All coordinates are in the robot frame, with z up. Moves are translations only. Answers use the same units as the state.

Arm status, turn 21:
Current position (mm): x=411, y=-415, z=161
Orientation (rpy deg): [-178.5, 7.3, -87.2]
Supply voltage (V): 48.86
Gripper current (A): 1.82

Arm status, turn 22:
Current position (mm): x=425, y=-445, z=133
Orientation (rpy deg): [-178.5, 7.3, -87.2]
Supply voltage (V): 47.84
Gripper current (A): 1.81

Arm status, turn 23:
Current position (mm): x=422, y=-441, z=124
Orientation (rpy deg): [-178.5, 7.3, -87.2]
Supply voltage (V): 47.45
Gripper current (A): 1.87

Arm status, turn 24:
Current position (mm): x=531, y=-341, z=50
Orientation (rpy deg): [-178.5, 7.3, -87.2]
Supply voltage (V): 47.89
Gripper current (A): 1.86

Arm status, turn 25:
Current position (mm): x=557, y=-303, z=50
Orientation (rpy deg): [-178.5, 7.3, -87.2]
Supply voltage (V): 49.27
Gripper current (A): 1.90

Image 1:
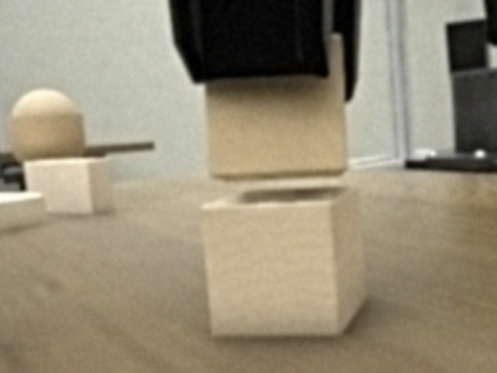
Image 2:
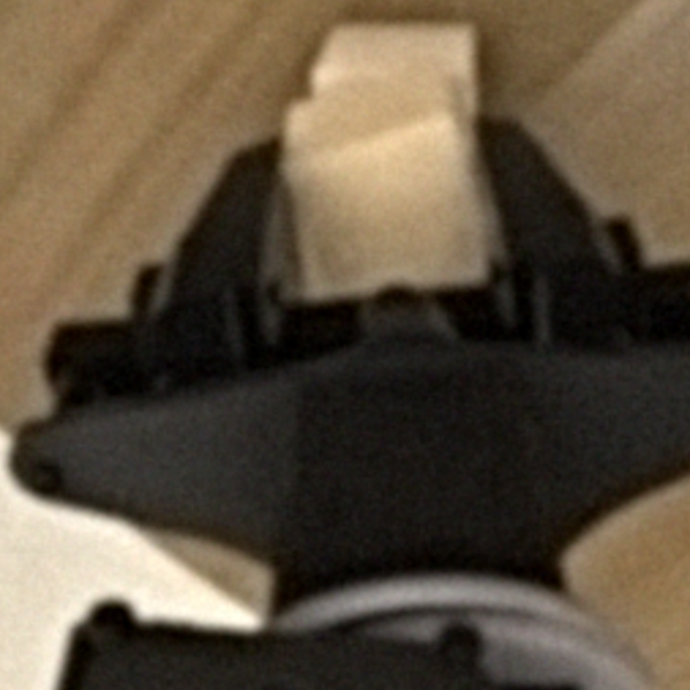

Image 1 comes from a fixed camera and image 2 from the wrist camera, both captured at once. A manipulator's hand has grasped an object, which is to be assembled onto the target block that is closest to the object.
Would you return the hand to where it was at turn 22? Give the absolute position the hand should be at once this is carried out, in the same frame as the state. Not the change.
x=425, y=-445, z=133
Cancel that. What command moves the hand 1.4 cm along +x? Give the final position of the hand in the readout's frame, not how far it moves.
x=571, y=-303, z=50
